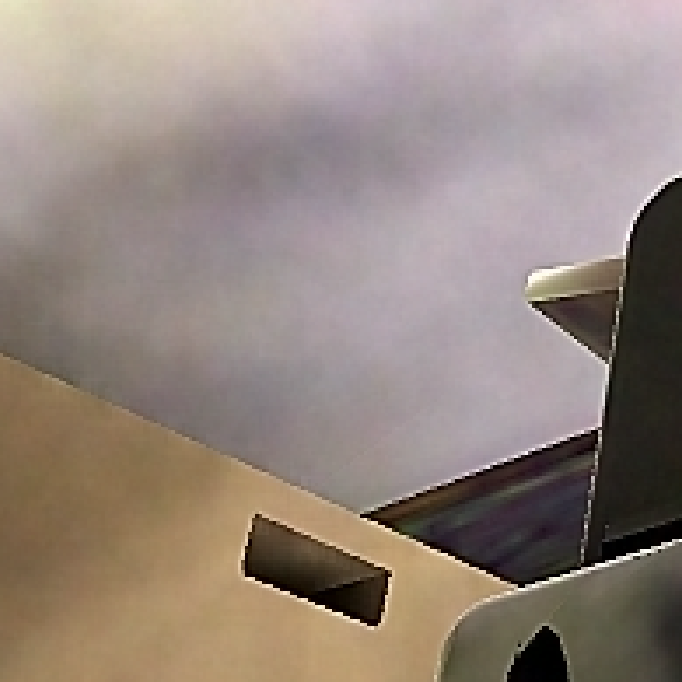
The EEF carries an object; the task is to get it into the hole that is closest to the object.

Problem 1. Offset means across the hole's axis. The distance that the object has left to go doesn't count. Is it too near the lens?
No

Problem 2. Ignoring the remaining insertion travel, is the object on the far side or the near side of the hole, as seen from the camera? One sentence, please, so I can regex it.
It is on the far side.

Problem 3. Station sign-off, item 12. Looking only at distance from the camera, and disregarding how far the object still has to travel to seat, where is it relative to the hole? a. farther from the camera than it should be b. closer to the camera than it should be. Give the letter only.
a

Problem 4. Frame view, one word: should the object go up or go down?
down

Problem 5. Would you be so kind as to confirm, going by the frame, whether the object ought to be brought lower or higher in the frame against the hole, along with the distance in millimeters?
Lower, 10 mm

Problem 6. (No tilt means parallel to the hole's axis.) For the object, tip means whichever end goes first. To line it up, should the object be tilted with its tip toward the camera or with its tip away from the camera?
Tilt it 3° with its tip toward the camera.

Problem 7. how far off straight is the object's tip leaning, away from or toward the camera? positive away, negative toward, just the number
+3°

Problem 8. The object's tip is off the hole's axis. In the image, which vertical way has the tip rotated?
Up

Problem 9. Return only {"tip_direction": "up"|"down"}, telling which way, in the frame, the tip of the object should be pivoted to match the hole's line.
{"tip_direction": "down"}

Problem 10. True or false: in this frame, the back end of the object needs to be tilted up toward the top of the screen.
True

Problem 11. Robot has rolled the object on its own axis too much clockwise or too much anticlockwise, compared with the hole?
clockwise

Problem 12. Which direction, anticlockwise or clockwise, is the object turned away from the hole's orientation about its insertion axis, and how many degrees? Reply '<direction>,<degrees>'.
clockwise,5
